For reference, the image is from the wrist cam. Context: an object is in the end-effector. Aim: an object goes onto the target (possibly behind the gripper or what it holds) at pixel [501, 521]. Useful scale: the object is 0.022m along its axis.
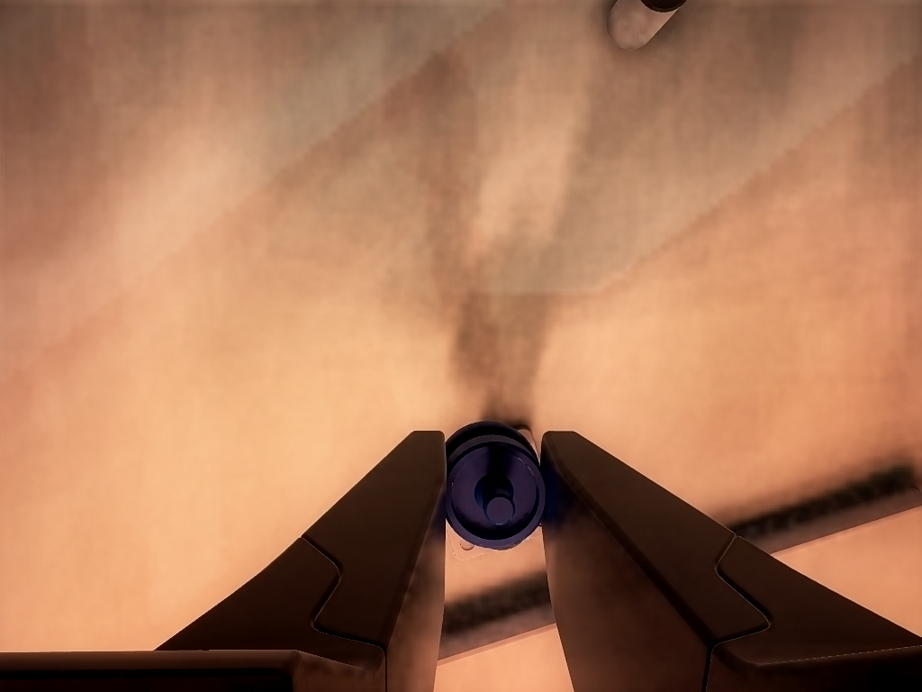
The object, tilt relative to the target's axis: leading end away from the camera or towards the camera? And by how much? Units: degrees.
1.3 degrees away
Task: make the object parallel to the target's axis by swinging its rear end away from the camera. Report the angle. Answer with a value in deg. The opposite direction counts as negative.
1.3
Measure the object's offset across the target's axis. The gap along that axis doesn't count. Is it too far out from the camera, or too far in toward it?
Too far in toward the camera, 8 mm.
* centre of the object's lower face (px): (486, 471)
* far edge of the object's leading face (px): (502, 520)
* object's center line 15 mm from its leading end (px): (495, 496)
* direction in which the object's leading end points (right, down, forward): [-0.04, -0.05, 1.00]
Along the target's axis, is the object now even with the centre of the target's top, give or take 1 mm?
yes
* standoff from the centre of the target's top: 1 mm
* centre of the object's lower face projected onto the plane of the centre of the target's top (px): (486, 470)
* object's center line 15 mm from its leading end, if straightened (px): (495, 499)
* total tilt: 1.3 degrees
